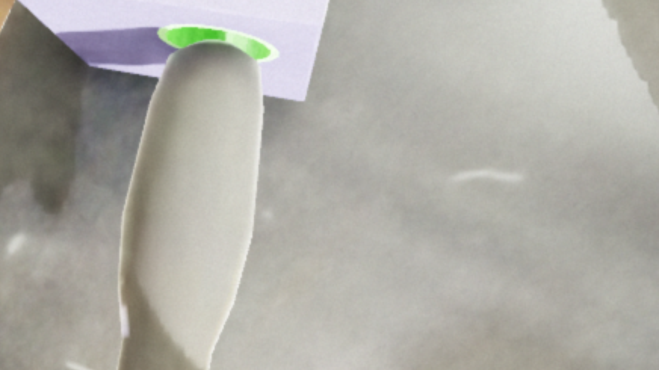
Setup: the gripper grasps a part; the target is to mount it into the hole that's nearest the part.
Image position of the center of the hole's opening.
[217, 44]
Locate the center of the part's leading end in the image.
[217, 51]
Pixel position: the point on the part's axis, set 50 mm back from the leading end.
[181, 232]
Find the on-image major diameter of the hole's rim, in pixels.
108 px
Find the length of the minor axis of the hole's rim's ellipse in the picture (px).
28 px
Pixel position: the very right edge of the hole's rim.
[270, 54]
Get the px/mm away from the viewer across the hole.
1.0
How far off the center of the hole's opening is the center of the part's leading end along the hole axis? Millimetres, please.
2.2 mm
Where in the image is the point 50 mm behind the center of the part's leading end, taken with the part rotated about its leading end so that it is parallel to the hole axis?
[176, 235]
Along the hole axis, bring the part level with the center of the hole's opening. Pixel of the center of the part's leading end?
[219, 43]
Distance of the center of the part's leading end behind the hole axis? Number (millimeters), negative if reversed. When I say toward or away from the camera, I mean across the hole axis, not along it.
-1.9
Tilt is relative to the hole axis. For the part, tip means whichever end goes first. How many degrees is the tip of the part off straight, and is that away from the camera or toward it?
13°, away from the camera
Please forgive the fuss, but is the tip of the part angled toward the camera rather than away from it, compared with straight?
No
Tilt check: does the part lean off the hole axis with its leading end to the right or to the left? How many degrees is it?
left, 1 degree
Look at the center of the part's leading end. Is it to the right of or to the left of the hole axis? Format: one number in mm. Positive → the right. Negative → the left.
0.6
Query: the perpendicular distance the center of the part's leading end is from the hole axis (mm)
2.0 mm
